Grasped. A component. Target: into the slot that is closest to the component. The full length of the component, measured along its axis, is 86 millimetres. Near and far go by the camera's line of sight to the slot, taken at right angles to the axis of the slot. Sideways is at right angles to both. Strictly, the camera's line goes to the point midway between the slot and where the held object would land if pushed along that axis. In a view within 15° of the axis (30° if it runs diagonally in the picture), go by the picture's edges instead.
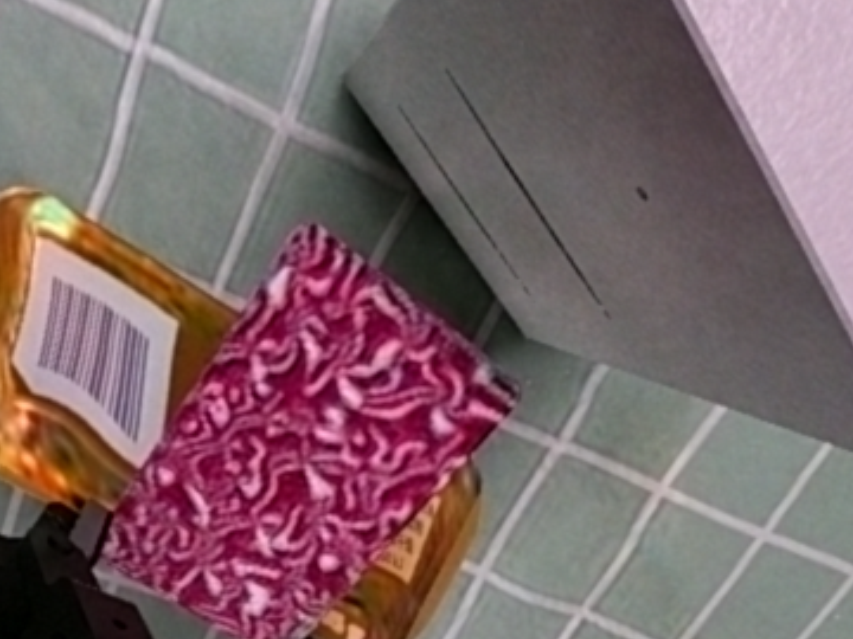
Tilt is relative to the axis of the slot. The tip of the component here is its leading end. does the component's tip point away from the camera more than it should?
no
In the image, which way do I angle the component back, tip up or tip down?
Tip down
